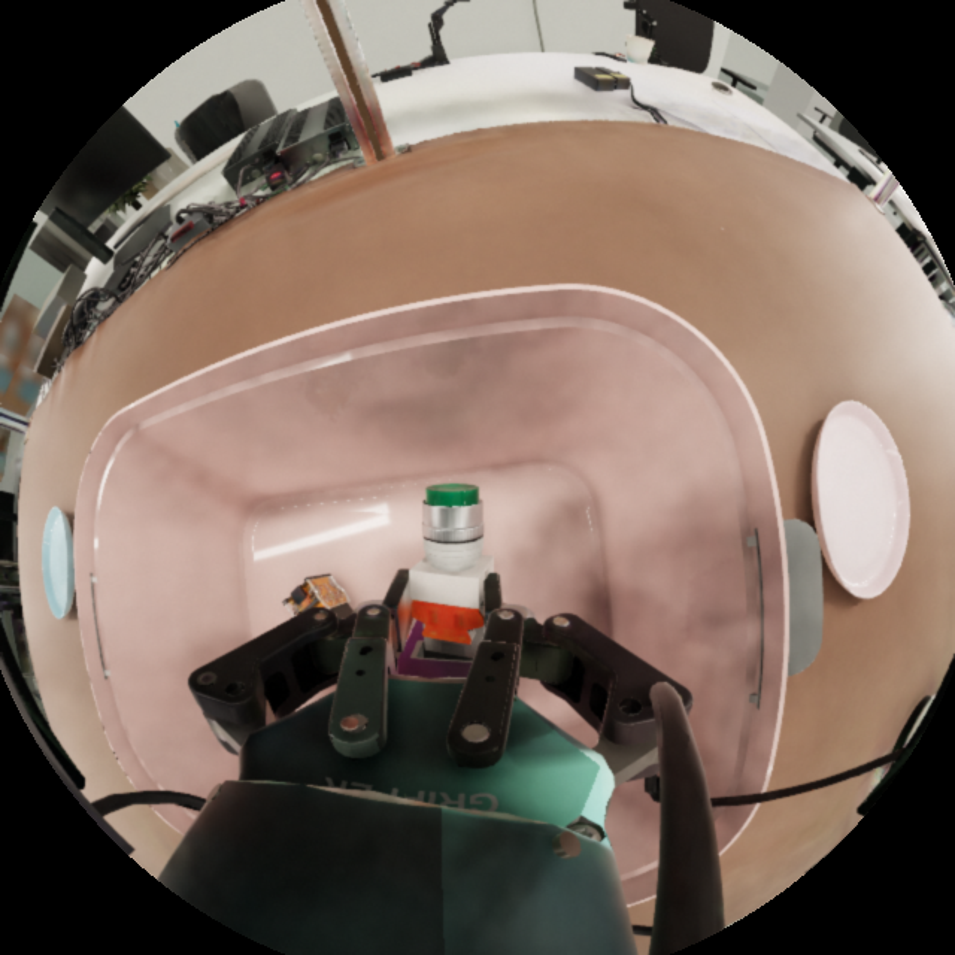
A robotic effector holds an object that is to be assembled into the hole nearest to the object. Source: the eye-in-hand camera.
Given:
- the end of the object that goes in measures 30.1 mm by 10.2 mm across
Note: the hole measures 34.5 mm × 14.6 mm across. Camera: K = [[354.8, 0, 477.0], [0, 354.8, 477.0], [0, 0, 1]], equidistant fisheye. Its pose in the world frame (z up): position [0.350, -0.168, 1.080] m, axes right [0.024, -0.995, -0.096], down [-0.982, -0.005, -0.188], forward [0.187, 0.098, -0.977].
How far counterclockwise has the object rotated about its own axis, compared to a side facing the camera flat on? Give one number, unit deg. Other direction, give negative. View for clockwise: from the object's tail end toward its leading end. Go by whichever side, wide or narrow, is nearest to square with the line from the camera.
-19
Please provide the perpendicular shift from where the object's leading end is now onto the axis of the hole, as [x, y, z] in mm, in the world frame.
[-0.1, 1.6, 0.4]
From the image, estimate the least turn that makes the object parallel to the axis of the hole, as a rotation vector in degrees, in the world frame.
[0, 1, 0]
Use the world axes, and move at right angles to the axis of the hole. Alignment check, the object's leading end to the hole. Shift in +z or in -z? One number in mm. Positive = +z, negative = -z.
0.4
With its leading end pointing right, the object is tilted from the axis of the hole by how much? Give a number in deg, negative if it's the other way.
0
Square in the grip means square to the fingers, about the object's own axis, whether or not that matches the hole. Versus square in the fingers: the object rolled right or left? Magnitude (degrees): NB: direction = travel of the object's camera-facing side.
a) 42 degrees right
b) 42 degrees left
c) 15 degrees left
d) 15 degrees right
c
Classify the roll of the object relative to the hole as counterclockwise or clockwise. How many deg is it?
Clockwise, 11 degrees
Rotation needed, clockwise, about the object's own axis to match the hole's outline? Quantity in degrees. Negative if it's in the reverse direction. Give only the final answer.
-11
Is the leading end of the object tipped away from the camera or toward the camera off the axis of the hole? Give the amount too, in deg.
Away, 1 degree
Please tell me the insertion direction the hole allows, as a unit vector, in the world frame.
[-0.96, 0.00, -0.29]
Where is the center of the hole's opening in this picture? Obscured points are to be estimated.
(453, 651)
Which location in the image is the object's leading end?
(456, 649)
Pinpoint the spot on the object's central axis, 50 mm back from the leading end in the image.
(453, 558)
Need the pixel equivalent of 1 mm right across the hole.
2.0
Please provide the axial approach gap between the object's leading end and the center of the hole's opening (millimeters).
1.1 mm
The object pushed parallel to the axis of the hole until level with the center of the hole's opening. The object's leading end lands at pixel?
(456, 651)
